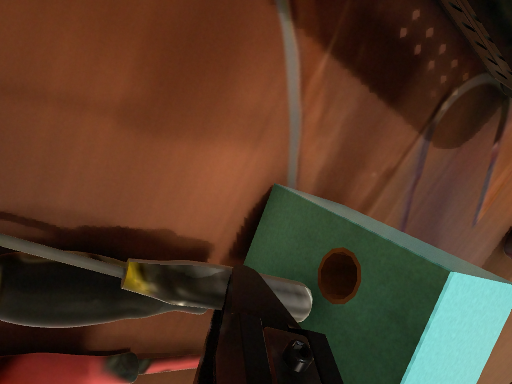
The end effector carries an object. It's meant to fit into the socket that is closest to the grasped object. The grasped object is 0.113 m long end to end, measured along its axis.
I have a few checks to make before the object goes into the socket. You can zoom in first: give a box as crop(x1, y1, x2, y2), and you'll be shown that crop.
crop(170, 124, 430, 384)
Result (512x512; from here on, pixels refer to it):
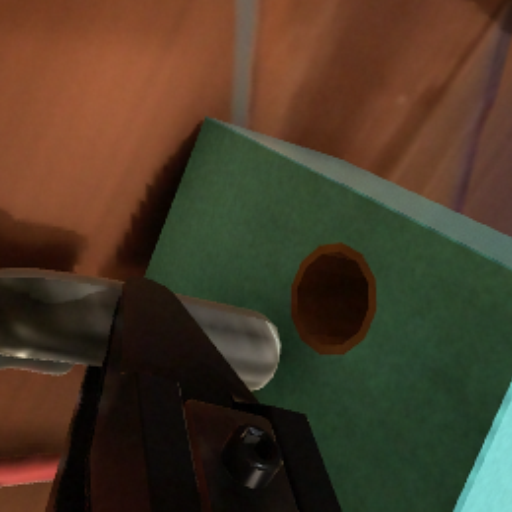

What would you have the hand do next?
Tilt the object's back end 5° down in the image and 12° towards the camera, pivoting on its leading end. Shift the object 0.0099 m up in the image and 0.0054 m towards the camera. Then guide it straight in.

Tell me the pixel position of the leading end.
[265, 354]

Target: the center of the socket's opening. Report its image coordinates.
[331, 298]

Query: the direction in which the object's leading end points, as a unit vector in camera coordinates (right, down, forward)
[0.88, 0.28, 0.38]

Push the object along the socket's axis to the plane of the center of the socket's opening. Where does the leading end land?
[301, 357]
